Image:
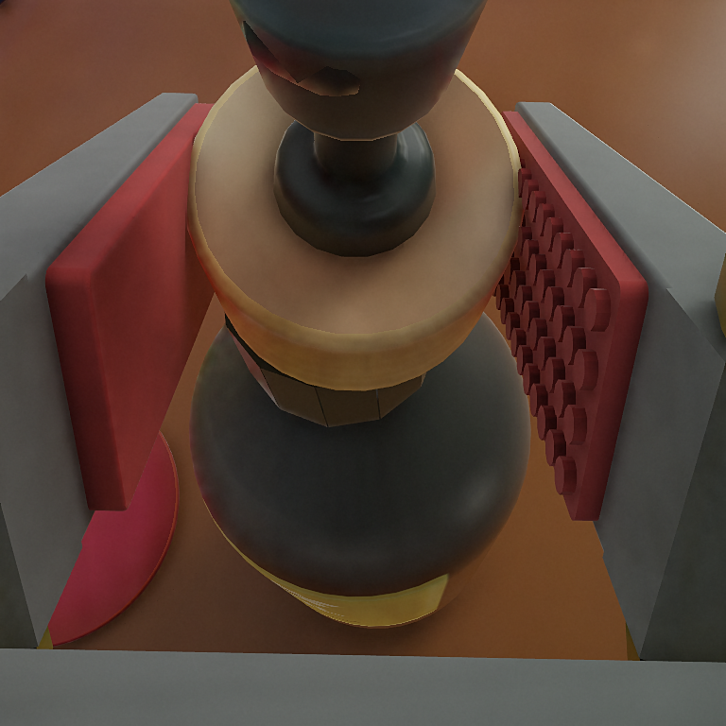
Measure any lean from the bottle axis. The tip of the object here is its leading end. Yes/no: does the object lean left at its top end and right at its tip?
no

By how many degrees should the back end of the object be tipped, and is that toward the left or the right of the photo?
3°, toward the left.

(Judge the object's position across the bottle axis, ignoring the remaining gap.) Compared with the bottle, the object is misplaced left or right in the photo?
Right

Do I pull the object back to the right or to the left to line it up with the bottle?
left

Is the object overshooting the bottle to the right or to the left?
right

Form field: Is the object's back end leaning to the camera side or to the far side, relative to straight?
The back end leans 8° to the camera side.
